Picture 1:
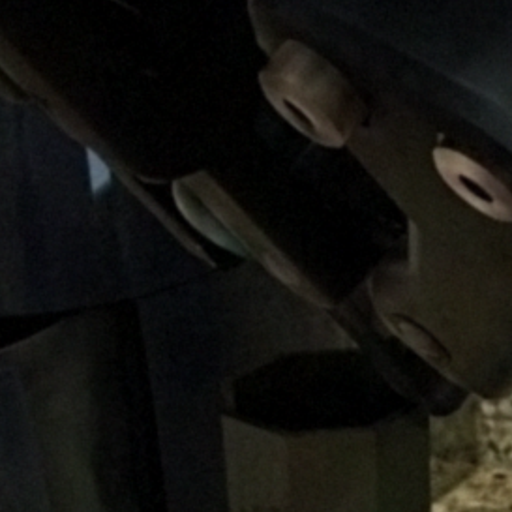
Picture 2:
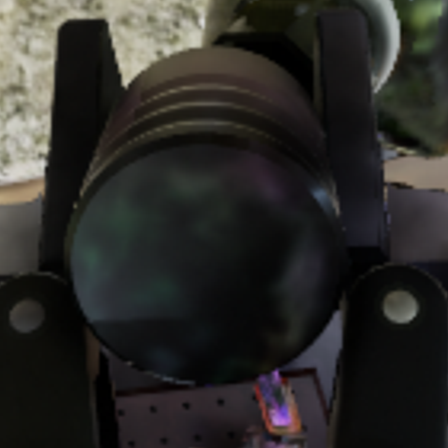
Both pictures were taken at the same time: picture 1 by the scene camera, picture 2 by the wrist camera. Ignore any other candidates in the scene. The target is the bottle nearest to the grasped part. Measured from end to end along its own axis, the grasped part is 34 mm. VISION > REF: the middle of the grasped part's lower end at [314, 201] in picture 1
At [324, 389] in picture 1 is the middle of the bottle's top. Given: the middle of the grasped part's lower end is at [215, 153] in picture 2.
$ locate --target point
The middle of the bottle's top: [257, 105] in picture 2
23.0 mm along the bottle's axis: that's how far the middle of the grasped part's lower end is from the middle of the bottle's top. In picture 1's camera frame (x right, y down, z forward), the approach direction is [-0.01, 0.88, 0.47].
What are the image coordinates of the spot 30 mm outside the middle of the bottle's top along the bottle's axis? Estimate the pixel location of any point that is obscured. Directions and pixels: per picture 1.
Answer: [310, 138]

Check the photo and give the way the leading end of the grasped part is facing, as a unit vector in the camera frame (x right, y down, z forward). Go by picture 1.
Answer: [-0.20, 0.76, 0.62]

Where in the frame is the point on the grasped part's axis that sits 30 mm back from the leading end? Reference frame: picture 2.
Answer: [207, 251]

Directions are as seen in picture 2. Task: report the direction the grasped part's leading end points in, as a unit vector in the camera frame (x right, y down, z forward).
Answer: [0.01, -0.36, 0.93]

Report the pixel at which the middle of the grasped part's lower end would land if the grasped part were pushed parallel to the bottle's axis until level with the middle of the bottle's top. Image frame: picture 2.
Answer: [257, 105]

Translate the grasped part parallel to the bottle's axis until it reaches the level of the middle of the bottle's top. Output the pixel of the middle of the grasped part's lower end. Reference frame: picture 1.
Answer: [324, 389]

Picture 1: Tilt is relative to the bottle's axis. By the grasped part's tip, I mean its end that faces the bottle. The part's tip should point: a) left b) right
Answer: b

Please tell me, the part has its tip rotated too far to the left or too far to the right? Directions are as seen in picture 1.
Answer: Too far to the left.

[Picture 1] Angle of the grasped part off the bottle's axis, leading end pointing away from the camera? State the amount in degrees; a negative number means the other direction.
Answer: 12

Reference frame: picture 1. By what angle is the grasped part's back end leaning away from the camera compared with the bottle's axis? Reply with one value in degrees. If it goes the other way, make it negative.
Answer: -12

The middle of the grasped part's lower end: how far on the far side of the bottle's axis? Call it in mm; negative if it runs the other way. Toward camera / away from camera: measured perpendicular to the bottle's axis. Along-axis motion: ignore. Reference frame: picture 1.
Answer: 0
